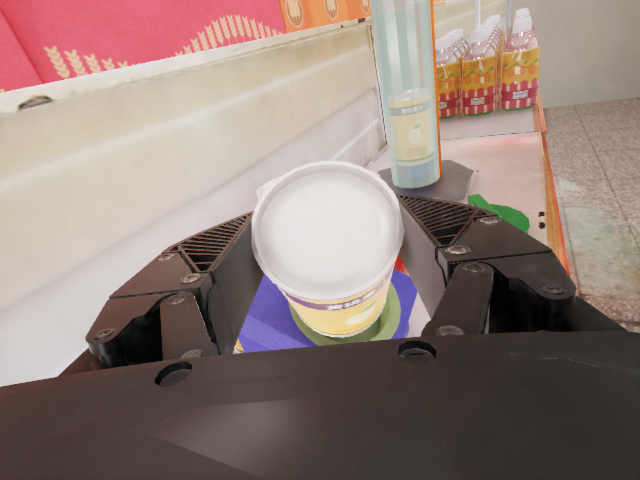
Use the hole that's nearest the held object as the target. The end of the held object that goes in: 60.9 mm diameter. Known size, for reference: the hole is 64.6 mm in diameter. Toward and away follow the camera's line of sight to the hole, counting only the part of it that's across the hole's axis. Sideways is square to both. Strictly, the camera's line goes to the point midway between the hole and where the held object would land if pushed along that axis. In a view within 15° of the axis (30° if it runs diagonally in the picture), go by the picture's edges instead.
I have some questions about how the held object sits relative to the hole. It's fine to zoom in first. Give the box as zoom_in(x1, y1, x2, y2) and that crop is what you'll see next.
zoom_in(210, 130, 500, 420)
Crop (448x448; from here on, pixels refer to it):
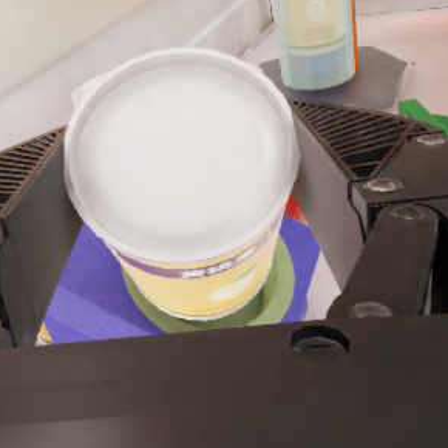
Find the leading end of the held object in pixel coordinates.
(199, 245)
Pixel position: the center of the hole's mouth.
(209, 260)
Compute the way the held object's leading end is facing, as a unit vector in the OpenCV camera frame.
[0.11, 0.41, 0.91]
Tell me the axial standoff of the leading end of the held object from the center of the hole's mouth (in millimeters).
20 mm
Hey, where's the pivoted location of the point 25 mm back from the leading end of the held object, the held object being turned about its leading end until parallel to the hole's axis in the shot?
(212, 211)
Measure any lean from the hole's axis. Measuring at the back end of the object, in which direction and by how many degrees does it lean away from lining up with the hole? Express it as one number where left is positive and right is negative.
+8°
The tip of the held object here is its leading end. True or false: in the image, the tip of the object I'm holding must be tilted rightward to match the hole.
False
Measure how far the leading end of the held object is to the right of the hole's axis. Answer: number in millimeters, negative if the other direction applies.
-7
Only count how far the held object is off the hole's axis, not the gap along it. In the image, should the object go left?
No
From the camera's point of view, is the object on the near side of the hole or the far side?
The near side.
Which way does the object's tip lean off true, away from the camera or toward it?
Away
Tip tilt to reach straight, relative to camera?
20° toward the camera.
